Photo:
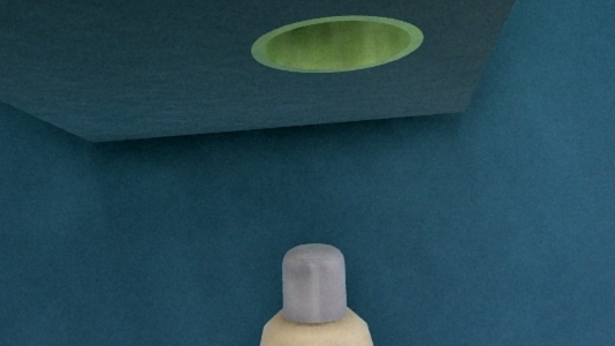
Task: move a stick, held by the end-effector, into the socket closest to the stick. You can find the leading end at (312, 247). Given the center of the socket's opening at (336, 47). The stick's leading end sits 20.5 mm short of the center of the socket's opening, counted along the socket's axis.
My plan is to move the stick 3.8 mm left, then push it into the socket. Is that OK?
No. That move goes the wrong way. Swing the stick's rear end 2° right and 14° toward the camera, pivoting on its leading end. Shift the stick 3.8 mm right. Then guide it straight in.
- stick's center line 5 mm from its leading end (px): (314, 296)
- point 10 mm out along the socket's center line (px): (343, 141)
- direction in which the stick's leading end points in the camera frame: [-0.03, -1.00, -0.06]
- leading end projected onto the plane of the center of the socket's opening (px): (300, 49)
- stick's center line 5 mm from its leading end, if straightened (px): (316, 298)
